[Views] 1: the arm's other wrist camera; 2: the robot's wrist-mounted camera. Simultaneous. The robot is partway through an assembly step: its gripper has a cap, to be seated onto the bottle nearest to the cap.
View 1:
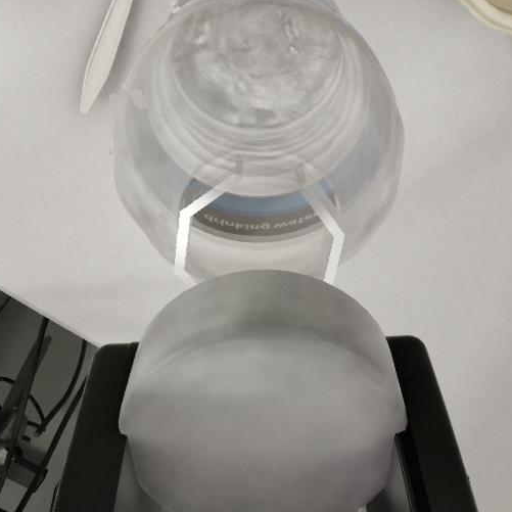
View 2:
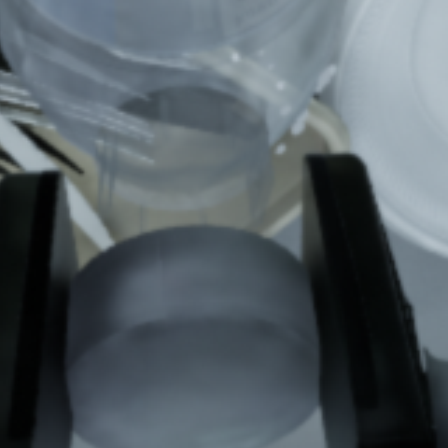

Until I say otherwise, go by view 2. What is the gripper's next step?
Move the cap 5.3 mm away from the viewer. Then guide it straight on.

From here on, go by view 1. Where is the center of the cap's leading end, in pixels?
(263, 378)

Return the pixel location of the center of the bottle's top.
(259, 253)

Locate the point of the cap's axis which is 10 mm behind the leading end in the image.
(262, 438)

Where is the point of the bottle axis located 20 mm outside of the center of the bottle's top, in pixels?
(259, 336)

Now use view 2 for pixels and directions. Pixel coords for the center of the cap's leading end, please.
(189, 304)

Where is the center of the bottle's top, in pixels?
(184, 198)

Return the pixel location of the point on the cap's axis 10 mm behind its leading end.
(194, 381)

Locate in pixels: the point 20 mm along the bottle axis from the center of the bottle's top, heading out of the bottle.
(193, 324)

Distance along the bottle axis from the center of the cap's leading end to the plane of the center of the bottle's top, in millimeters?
20.9 mm

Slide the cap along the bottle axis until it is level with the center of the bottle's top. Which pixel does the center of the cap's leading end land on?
(180, 172)

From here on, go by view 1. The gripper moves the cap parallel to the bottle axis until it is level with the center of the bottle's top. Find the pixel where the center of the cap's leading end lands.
(262, 286)

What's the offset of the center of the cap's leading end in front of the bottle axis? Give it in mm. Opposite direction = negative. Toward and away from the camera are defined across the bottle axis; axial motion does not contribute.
-5.3

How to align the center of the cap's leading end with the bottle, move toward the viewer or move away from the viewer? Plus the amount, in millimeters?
5.3 mm toward
